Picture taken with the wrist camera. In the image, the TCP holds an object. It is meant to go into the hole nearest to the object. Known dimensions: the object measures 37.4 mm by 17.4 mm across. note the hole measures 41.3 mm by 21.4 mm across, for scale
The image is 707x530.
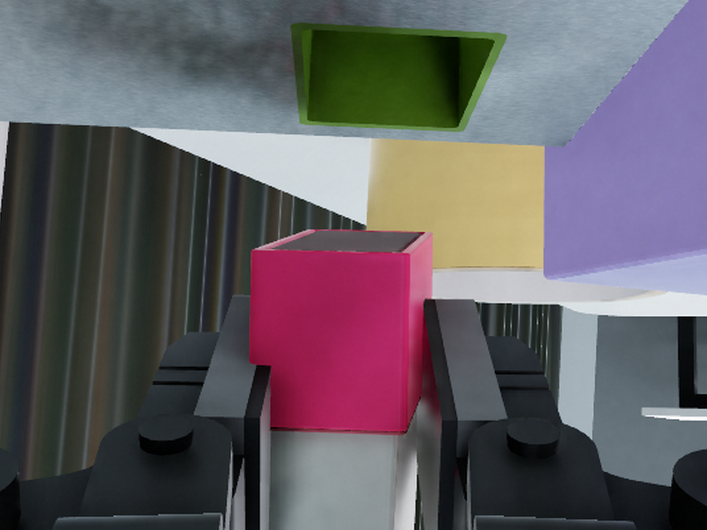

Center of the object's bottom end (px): (352, 239)
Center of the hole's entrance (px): (389, 85)
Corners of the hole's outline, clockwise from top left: (301, 29), (496, 39), (457, 128), (307, 121)
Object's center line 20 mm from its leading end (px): (349, 402)
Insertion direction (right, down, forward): [0.03, -0.97, 0.22]
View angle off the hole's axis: 74°
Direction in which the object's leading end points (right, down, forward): [0.02, -1.00, 0.00]
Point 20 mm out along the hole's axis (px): (384, 243)
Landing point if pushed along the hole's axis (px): (359, 86)

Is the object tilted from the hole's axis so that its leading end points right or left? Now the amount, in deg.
Left, 1°

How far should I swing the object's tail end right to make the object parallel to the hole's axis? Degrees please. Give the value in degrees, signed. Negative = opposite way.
-1

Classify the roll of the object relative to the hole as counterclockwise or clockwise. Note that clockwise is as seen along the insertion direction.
Counterclockwise

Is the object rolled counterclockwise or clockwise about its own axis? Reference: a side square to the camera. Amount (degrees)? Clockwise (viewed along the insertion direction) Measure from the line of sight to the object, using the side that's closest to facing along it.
Counterclockwise, 8°

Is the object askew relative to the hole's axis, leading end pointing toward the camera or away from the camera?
Toward

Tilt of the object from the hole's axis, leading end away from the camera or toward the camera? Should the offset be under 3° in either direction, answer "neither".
Toward

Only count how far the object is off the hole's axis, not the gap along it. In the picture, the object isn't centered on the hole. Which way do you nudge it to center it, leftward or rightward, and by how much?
Rightward, 3.9 mm
